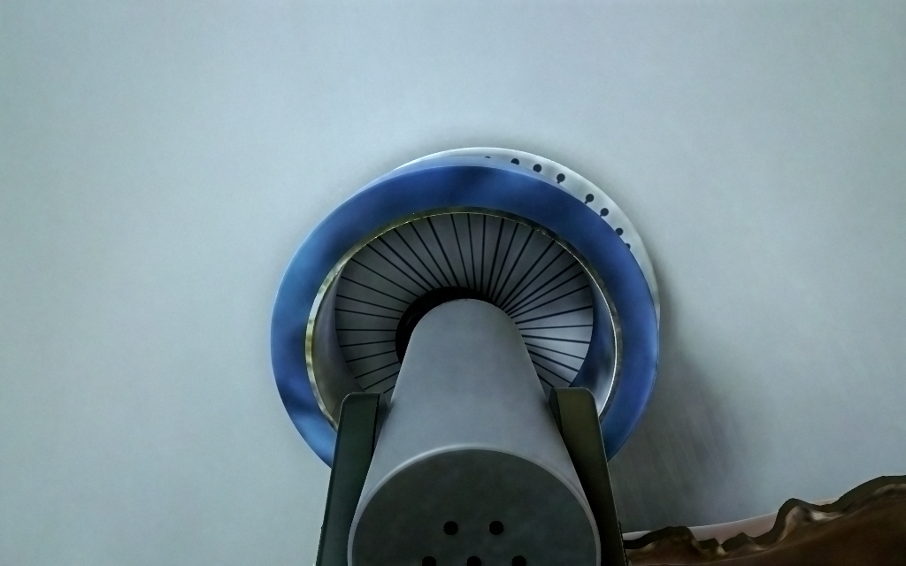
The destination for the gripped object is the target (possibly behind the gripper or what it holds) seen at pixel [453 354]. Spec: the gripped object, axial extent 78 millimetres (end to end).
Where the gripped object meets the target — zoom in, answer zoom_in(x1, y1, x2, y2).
zoom_in(190, 86, 670, 566)
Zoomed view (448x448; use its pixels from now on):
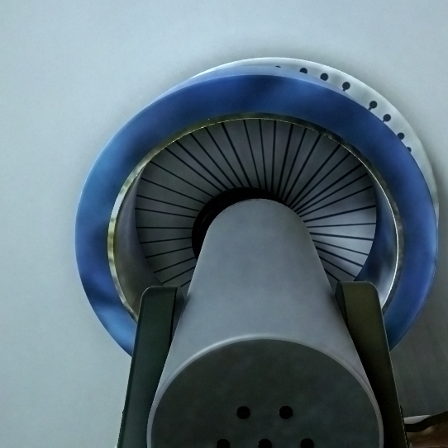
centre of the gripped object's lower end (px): (257, 252)
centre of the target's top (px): (245, 250)
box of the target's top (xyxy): [195, 203, 295, 293]
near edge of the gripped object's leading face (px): (258, 198)
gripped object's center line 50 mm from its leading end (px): (261, 338)
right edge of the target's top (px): (296, 251)
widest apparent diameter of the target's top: 101 px
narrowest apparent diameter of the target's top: 90 px
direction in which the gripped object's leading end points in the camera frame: [0.01, -0.19, 0.98]
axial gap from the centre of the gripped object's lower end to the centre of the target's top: 3.2 mm
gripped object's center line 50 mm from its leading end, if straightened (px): (258, 369)
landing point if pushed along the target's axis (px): (257, 247)
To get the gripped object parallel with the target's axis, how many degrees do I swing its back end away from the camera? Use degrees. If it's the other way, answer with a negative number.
7.6
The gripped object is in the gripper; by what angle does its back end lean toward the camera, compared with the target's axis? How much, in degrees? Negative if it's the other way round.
7.6
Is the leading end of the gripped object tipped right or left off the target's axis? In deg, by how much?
left, 0.3°
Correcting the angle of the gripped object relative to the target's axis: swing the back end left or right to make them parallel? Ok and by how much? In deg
left, 0.3°
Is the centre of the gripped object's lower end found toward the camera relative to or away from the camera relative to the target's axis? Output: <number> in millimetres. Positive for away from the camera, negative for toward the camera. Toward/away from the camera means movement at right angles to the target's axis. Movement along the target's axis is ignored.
-1.1
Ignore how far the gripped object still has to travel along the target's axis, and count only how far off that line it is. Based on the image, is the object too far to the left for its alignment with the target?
No
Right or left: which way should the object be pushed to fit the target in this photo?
It should be pushed to the left.
